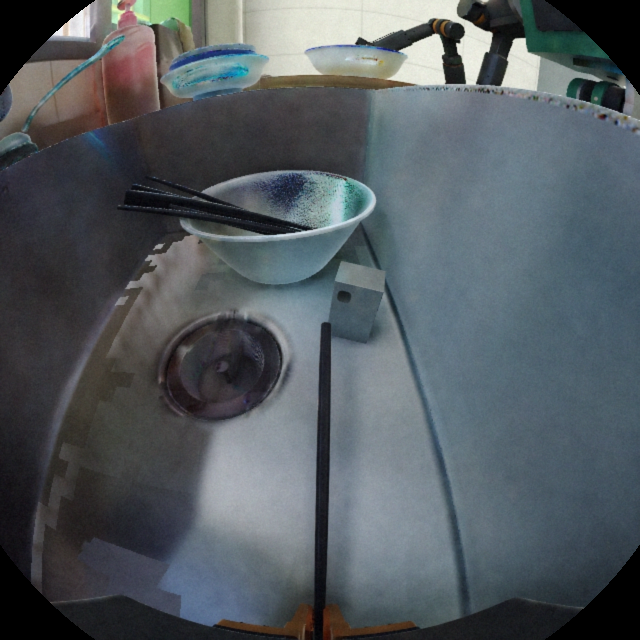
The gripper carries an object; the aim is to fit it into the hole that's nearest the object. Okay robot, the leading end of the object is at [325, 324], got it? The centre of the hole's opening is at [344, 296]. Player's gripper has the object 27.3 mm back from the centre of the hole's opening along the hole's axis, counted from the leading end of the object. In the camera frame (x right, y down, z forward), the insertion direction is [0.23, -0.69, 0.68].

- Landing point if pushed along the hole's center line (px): [333, 299]
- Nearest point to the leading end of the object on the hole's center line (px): [337, 322]
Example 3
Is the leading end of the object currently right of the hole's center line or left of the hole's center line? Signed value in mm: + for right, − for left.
-7
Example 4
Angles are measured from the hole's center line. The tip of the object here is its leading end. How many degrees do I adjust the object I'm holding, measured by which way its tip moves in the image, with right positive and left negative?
13°
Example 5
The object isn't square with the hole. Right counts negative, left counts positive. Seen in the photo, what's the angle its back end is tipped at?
-13°
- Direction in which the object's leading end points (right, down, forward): [0.02, -0.80, 0.60]
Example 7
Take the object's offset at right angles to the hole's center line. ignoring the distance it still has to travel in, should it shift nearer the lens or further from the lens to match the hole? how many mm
nearer the lens, 5 mm
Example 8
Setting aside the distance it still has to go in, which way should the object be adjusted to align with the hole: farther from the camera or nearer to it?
Nearer
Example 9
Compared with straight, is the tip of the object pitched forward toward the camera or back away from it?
The tip is pitched forward toward the camera.
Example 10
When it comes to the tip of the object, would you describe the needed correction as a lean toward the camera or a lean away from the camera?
Away
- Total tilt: 14 degrees
